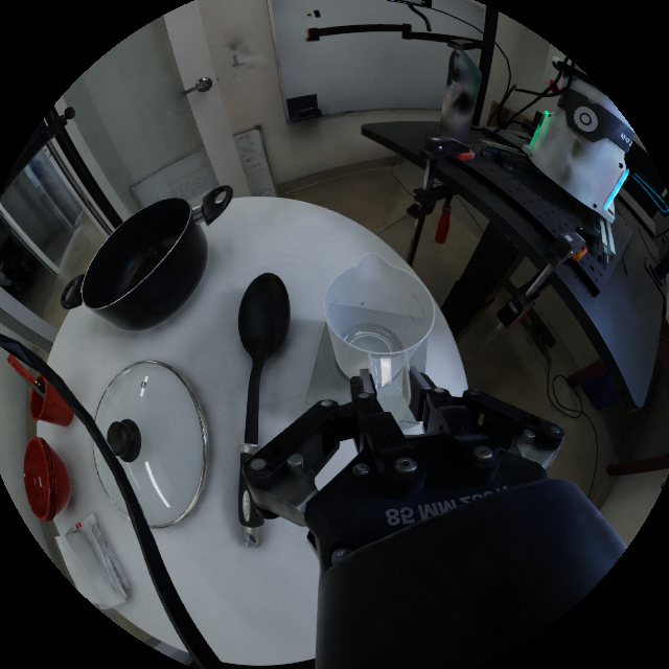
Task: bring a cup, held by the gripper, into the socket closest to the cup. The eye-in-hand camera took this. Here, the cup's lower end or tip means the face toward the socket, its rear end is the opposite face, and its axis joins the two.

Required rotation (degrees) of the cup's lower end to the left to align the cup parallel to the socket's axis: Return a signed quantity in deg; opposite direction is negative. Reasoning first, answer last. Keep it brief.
Lower end at (369, 354)
50 mm back along its center line: (375, 328)
If it were straight, that would be at (374, 332)
The difference has a component of 0.0 px to the right
At about 1.21 px/mm, that's 0.0 / 1.21 = 0.0 mm
Its rear end leans asin(0.0 / 50) = 0° that way
Final answer: 0
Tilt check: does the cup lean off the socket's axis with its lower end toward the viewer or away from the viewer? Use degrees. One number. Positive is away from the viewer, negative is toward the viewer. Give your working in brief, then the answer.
If it were straight, the cup would be seen about 22° from end-on
It's seen about 26° from end-on
Its rear end leans 26 - 22 = 4° away from the viewer, so its lower end points toward the viewer
Final answer: -4
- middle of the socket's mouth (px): (369, 354)
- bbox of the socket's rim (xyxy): [334, 323, 404, 389]
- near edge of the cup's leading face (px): (362, 383)
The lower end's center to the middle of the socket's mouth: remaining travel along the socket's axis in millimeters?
Unclear from this far: probably 0 to 23 mm. A closer look would help.
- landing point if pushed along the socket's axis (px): (368, 357)
